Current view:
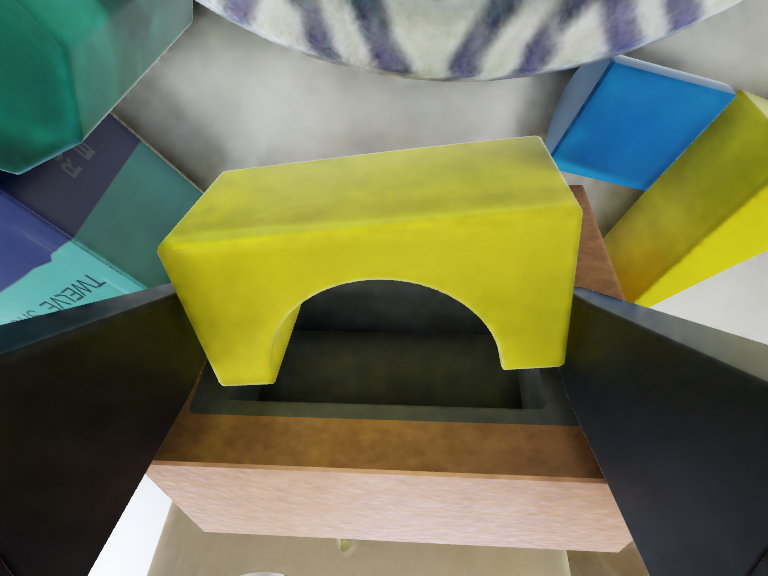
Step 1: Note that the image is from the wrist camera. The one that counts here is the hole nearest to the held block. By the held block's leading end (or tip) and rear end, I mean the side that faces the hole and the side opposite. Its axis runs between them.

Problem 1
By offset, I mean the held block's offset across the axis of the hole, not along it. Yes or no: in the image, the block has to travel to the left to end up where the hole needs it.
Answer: Yes
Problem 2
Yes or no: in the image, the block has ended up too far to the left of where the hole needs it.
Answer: No
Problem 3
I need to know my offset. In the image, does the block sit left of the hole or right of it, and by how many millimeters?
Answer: Right of it, 0.7 mm
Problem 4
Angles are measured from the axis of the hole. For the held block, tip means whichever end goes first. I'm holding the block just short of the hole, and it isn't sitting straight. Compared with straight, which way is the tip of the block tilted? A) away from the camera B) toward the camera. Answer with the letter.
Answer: B
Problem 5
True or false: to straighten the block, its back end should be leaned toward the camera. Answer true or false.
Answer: true
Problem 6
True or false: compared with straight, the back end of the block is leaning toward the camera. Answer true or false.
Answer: false
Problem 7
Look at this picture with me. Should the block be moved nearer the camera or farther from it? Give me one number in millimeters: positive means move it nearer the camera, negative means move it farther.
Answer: -2.5 mm
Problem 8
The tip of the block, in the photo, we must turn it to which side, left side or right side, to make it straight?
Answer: left
